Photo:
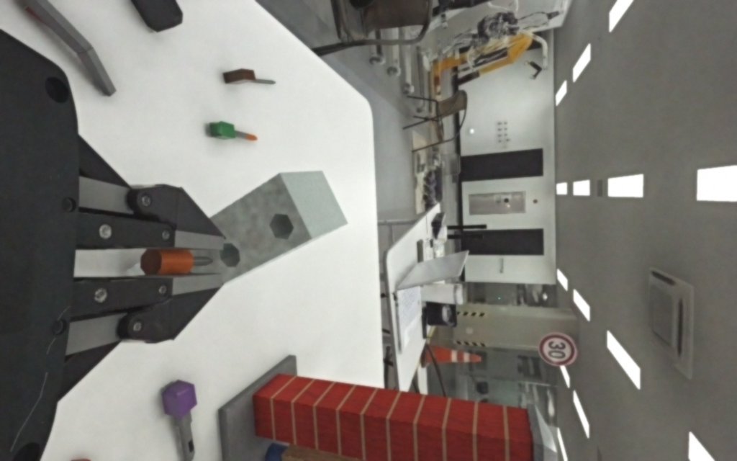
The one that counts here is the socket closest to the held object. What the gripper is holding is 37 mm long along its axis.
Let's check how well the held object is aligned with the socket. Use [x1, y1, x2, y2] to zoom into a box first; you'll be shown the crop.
[110, 220, 250, 360]
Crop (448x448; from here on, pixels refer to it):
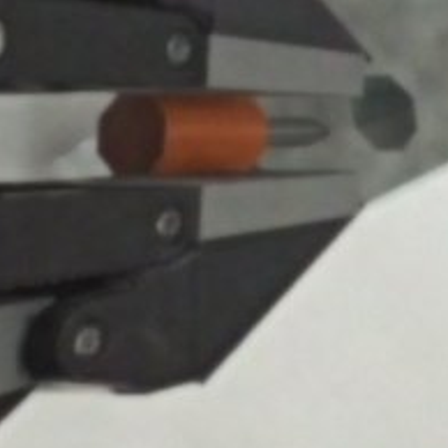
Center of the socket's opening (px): (383, 113)
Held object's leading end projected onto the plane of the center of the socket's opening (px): (343, 125)
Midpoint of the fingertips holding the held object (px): (266, 134)
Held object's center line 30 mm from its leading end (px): (174, 134)
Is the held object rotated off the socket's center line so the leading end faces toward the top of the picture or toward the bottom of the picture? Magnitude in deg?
Down, 13 deg
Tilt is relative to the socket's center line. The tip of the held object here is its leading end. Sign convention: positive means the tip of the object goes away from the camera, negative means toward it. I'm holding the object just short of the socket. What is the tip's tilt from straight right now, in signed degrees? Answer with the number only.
8
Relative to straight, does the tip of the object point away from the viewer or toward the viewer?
away
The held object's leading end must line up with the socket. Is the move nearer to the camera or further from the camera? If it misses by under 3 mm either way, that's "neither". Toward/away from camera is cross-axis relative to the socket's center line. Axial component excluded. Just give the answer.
Nearer
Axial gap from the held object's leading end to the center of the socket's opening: 4 mm
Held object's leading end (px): (326, 131)
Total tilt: 15 deg
